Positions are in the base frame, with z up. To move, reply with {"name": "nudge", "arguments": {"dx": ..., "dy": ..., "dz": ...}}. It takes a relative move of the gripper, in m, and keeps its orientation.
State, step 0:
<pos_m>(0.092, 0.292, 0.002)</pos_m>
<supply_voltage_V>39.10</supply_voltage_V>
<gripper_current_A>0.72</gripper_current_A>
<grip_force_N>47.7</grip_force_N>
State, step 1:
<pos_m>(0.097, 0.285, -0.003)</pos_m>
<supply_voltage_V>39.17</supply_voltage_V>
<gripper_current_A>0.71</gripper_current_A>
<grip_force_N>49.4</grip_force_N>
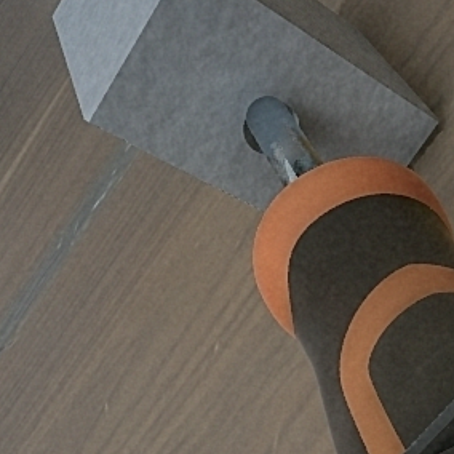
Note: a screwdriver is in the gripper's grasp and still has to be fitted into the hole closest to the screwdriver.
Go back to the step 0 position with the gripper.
{"name": "nudge", "arguments": {"dx": -0.005, "dy": 0.007, "dz": 0.005}}

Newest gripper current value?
0.71 A
